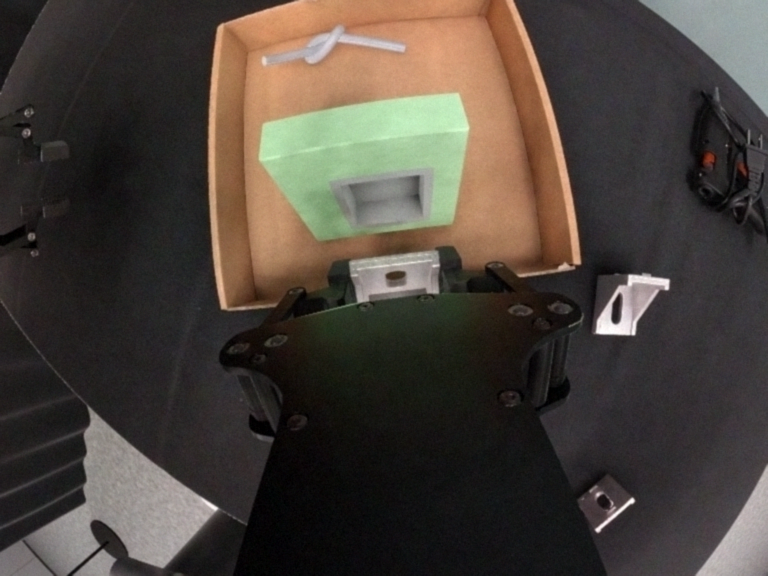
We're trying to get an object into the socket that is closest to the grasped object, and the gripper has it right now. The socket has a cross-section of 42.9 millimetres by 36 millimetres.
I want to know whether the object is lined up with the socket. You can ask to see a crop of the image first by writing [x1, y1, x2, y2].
[300, 120, 500, 320]
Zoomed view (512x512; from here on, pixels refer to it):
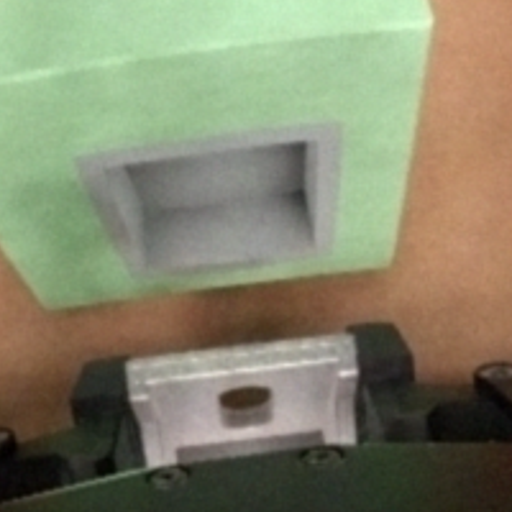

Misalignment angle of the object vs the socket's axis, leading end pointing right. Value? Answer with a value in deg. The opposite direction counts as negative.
-1

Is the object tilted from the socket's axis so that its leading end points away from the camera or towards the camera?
Away

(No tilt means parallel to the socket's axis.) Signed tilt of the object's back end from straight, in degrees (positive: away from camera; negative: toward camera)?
-2°

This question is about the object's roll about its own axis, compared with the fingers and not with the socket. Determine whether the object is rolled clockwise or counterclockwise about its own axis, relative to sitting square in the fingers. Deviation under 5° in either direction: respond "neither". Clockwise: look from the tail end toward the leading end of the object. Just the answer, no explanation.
neither

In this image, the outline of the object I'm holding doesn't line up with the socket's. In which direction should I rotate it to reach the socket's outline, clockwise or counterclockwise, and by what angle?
Counterclockwise, 2°.

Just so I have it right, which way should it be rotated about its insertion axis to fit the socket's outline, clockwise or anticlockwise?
Anticlockwise

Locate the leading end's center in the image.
(242, 380)

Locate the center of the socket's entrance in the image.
(221, 213)

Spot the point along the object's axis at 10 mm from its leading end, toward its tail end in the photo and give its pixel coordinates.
(249, 436)

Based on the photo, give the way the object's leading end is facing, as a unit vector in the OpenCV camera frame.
[-0.11, -0.95, 0.30]

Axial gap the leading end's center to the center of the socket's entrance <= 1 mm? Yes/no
No

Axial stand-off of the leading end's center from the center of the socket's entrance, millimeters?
32.9 mm

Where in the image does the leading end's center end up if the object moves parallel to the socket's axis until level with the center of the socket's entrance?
(224, 213)

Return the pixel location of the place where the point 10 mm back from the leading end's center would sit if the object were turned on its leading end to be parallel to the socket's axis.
(248, 436)
